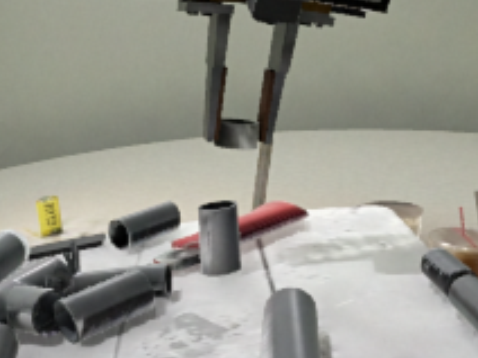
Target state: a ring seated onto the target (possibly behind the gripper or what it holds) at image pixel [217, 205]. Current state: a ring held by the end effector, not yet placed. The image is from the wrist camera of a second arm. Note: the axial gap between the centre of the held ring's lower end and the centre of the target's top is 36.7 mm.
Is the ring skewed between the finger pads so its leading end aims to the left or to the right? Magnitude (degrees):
left, 1°
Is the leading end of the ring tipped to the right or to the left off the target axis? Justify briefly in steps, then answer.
Leading end at [235, 147]
10 mm back along its center line: [237, 131]
If it were straight, that would be at [234, 132]
The difference has a component of 2.9 px to the right
At about 1.66 px/mm, that's 2.9 / 1.66 = 1.7 mm
Its tail end leans asin(1.7 / 10) = 10° that way, so its leading end points to the left
=> left
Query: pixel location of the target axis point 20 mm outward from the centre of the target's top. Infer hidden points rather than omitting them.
[214, 175]
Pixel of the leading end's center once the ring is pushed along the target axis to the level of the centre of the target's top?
[239, 202]
